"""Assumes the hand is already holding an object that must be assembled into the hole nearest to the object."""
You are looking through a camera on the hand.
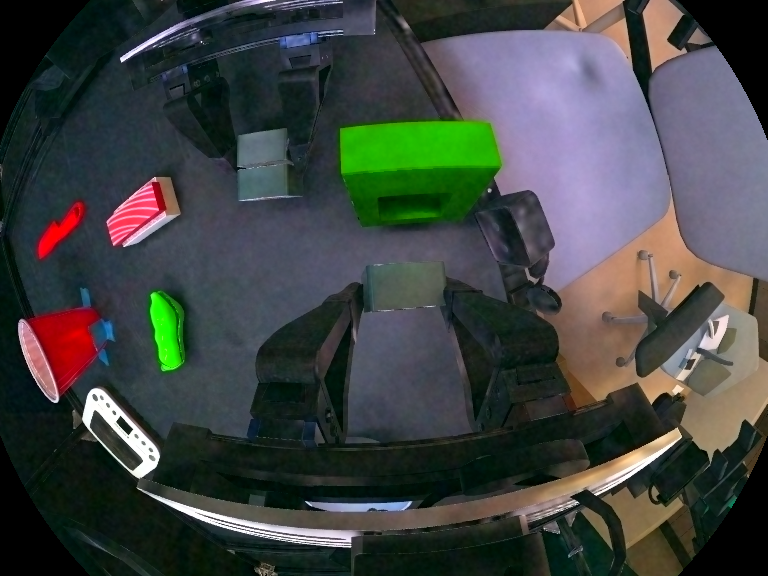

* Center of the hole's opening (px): (413, 207)
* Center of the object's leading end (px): (398, 268)
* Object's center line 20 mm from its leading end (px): (402, 307)
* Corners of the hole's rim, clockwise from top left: (376, 197), (453, 192), (441, 216), (379, 221)
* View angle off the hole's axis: 70 deg
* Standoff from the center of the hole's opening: 33.5 mm
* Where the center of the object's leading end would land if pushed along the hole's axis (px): (393, 207)
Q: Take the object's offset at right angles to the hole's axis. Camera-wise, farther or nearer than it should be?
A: Nearer
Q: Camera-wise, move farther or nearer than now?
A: Farther
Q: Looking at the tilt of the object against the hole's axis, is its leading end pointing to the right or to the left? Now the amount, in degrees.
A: Left, 1 deg
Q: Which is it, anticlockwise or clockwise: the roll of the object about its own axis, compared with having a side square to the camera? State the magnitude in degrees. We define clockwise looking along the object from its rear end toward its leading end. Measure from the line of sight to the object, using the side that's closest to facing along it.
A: Clockwise, 13 deg
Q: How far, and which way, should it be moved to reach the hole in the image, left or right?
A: 10.7 mm right
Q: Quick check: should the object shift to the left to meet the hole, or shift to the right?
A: It should shift to the right.
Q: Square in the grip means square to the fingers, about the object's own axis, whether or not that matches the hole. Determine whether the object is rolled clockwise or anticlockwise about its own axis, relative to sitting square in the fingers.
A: Clockwise
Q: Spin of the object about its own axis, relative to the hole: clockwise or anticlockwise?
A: Clockwise
